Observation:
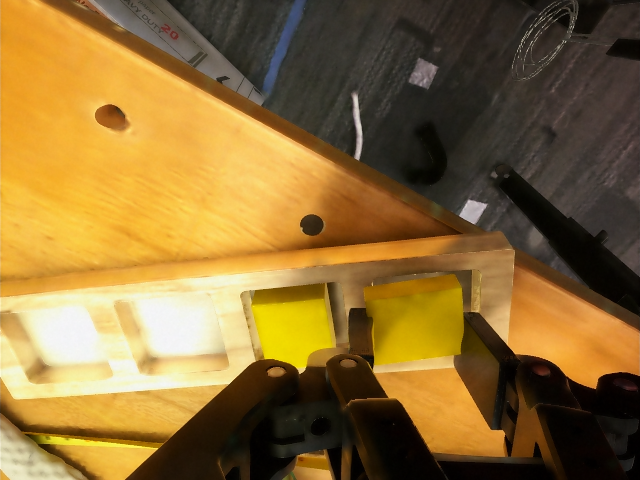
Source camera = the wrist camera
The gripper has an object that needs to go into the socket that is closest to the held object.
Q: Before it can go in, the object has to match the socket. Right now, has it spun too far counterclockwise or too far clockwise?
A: counterclockwise
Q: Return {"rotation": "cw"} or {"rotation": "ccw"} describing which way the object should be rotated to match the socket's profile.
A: {"rotation": "cw"}
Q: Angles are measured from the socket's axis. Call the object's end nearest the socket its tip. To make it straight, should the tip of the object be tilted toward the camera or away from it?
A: The tip should be tilted 5° toward the camera.
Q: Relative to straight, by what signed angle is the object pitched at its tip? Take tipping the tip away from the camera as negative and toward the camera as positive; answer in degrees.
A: -5°
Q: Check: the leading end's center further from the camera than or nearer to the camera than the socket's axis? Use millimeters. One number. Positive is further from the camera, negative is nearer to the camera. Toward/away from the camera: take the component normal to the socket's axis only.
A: -10.1
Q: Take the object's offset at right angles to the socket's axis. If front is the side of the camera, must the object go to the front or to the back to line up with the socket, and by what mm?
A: To the back, 10.1 mm.
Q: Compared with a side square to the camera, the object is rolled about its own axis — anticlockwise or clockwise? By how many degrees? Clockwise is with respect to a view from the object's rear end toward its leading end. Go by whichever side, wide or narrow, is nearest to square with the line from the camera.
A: clockwise, 8 deg
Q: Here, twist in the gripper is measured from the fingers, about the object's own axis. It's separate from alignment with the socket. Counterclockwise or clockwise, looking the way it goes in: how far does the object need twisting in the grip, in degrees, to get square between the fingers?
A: clockwise, 12 degrees
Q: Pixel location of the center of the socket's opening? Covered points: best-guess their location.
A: (426, 315)
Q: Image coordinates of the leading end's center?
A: (411, 312)
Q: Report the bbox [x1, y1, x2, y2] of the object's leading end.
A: [361, 273, 460, 349]
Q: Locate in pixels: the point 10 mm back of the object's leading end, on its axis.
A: (416, 327)
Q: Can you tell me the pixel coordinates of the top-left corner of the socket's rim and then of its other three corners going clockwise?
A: (371, 277), (480, 267), (478, 351), (378, 358)
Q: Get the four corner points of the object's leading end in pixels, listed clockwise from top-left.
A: (361, 286), (454, 273), (460, 337), (372, 349)
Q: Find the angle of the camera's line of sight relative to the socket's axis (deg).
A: 37 deg
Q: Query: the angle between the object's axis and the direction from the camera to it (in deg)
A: 31 deg
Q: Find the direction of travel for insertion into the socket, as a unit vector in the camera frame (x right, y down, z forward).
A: [0.04, -0.45, 0.89]
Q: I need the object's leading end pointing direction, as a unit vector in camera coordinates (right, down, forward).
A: [0.03, -0.36, 0.93]
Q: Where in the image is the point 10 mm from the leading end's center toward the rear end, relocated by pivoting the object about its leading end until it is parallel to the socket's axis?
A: (415, 329)
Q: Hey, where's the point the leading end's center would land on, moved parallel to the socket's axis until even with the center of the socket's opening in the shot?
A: (408, 297)
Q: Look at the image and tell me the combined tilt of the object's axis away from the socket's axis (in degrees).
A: 5 deg
